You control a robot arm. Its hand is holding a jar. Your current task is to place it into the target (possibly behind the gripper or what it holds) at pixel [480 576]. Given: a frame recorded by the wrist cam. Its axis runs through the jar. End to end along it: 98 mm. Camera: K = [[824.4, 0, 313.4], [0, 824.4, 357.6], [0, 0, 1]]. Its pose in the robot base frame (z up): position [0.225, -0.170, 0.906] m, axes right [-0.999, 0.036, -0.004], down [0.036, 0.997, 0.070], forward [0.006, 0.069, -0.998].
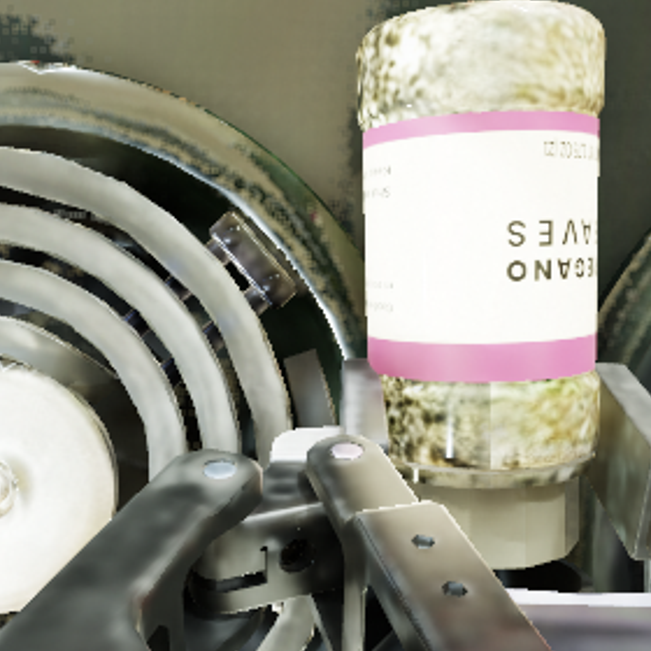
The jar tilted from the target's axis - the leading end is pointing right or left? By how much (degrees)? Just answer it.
Left, 1°

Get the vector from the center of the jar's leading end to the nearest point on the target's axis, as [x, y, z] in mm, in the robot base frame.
[0.2, 0.0, -0.1]

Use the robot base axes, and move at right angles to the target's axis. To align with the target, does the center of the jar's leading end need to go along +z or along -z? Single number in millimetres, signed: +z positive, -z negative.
-0.1

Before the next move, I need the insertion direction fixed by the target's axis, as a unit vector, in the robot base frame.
[0.00, 1.00, 0.00]

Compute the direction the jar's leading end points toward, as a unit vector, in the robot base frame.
[0.00, 1.00, -0.06]
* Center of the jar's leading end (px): [480, 534]
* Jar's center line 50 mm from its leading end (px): [478, 287]
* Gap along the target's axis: 8.7 mm
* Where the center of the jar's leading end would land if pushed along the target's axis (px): [481, 576]
